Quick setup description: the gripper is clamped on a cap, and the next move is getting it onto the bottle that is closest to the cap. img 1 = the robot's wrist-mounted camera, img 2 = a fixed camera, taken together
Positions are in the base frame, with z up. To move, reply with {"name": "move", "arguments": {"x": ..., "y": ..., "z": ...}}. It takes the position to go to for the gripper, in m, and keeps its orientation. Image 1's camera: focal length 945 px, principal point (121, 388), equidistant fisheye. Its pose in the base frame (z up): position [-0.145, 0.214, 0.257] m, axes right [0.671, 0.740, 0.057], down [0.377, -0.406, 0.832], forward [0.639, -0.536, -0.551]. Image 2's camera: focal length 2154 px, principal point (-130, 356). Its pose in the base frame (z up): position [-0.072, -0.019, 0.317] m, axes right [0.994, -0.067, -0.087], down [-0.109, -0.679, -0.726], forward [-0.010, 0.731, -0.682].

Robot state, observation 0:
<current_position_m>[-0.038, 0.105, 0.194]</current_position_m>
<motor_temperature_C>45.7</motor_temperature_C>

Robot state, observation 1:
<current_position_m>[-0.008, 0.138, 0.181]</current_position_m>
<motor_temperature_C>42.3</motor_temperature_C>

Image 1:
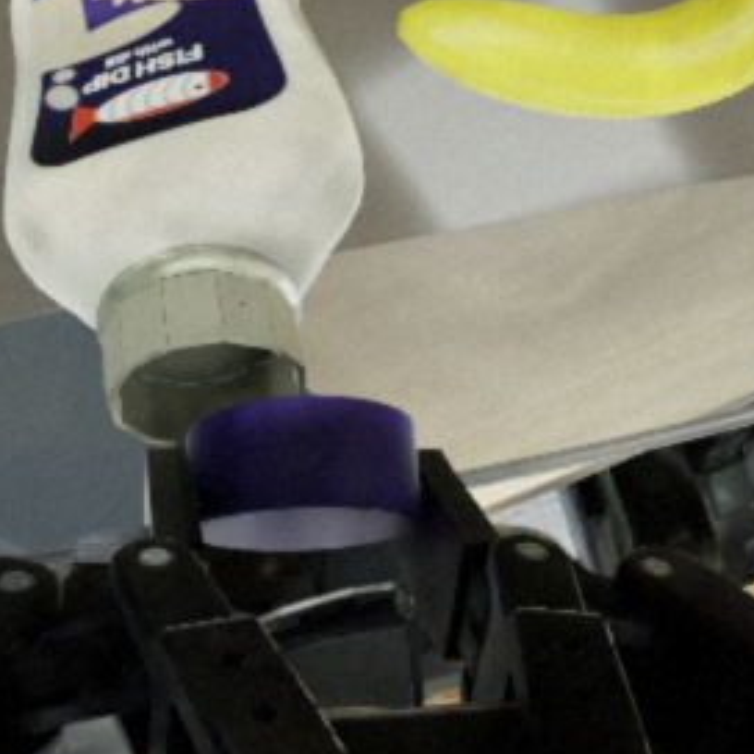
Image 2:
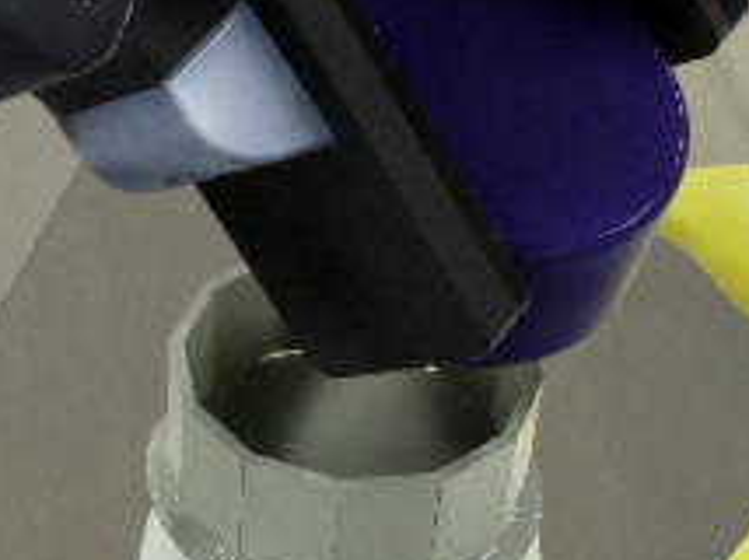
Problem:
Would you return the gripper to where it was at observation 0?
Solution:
{"name": "move", "arguments": {"x": -0.038, "y": 0.105, "z": 0.194}}

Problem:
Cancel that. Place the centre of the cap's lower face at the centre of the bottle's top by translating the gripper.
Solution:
{"name": "move", "arguments": {"x": -0.017, "y": 0.126, "z": 0.172}}

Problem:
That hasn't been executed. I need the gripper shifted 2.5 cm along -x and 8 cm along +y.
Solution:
{"name": "move", "arguments": {"x": -0.033, "y": 0.218, "z": 0.181}}
